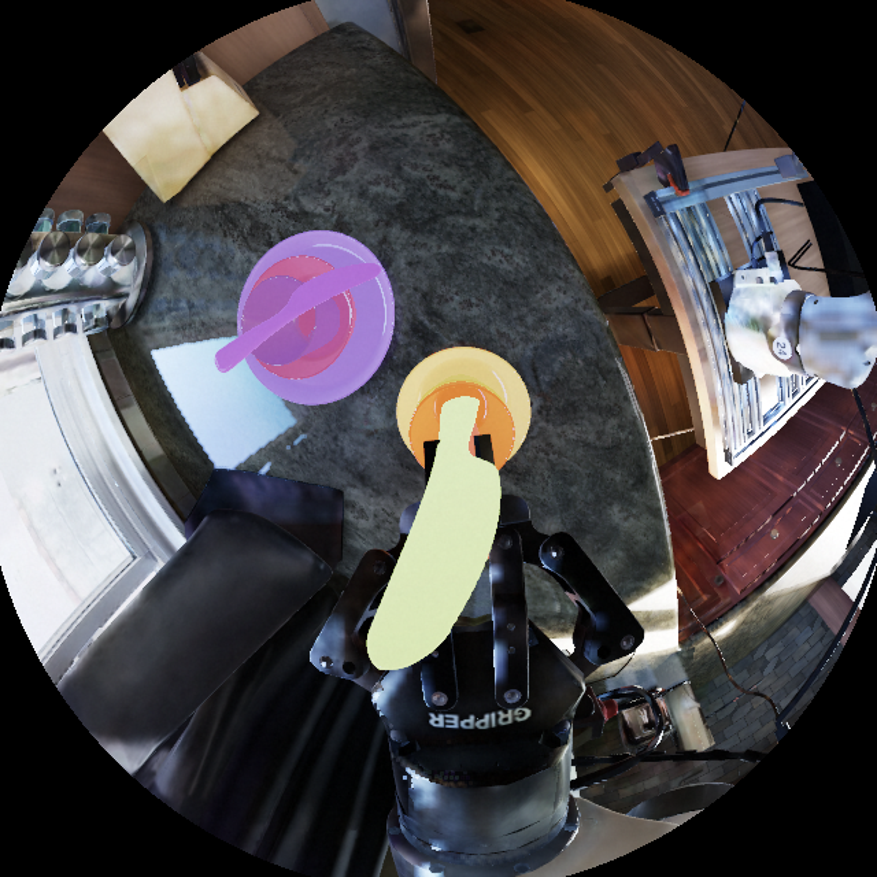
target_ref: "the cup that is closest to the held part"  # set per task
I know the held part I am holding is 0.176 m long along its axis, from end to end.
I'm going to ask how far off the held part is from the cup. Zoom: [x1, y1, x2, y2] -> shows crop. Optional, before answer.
[320, 240, 600, 520]
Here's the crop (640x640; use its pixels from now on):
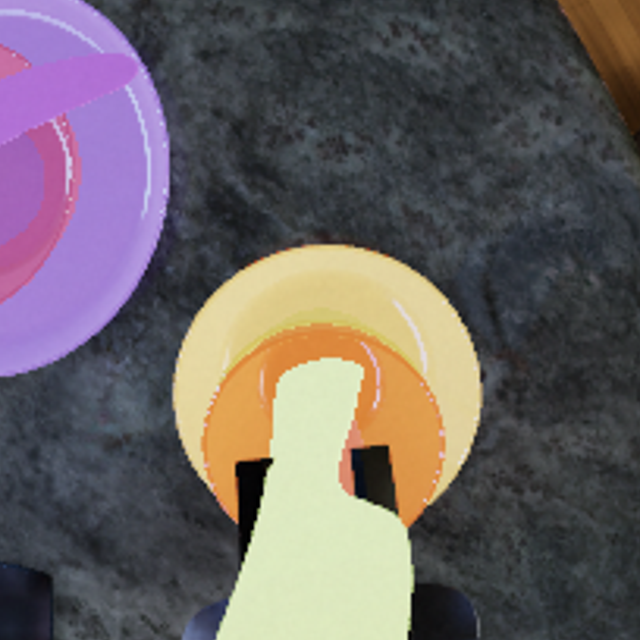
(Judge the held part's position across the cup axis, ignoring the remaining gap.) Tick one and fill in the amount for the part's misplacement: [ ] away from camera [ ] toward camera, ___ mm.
Toward camera, 30 mm
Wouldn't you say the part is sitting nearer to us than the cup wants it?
Yes
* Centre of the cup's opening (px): [324, 451]
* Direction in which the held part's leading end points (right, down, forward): [0.11, -0.34, 0.93]
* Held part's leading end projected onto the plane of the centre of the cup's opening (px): [323, 355]
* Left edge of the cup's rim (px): [208, 458]
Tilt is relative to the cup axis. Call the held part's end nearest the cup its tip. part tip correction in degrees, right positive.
-3
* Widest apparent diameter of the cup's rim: 232 px
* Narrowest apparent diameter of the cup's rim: 216 px
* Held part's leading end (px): [323, 364]
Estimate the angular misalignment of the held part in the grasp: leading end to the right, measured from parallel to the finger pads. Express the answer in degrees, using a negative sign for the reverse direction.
3
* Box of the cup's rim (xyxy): [207, 336, 439, 553]
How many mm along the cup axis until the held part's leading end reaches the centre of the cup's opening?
Hard to tell from this far: roughly 0 to 24 mm. A closer look would settle it.
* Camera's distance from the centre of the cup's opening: 22.4 cm
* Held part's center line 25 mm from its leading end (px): [319, 387]
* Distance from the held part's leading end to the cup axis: 30 mm
